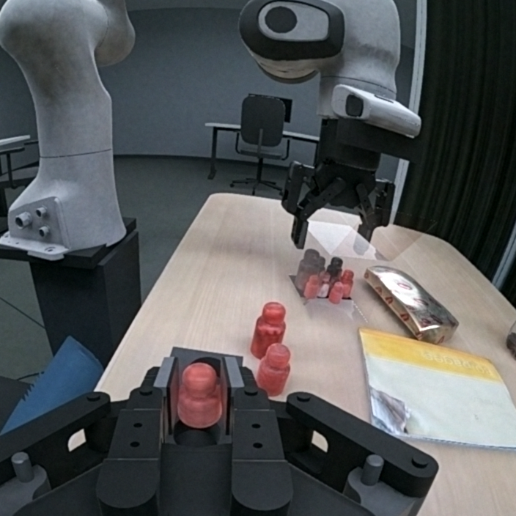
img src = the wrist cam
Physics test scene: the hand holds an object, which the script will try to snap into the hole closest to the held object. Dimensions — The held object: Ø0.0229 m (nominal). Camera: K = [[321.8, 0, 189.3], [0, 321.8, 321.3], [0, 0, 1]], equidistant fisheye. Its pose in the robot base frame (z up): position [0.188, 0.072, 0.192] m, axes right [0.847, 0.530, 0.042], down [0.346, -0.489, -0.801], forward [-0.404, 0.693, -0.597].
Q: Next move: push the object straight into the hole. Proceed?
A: No. Swing the object's top 4° to the right and 4° toward the viewer, pivoting on its leading end. Then slide it straight in.
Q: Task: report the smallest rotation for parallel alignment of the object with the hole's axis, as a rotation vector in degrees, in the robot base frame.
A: [2, 5, 0]
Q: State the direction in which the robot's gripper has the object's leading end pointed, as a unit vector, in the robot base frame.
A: [0.09, -0.03, -1.00]
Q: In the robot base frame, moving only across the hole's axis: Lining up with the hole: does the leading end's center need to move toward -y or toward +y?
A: +y
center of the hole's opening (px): (197, 433)
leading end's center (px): (199, 411)
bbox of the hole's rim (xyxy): [172, 414, 221, 454]
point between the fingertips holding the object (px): (199, 381)
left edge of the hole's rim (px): (172, 430)
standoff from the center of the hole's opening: 23 mm
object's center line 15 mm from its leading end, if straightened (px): (201, 393)
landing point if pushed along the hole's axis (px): (197, 435)
